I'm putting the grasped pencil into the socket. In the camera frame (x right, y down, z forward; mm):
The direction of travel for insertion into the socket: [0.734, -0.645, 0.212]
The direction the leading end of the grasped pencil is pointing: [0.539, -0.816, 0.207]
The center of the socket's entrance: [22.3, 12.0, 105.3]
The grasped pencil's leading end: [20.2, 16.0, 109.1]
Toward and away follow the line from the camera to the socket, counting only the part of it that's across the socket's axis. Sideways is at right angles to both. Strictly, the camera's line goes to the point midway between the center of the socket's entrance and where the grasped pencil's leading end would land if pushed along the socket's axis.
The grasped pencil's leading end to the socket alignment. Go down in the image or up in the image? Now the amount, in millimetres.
up, 0.6 mm
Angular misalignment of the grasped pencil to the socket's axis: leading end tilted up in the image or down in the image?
up
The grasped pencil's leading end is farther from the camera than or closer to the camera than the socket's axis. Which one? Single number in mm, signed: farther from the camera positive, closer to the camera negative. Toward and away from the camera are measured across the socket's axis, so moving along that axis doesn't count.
4.9
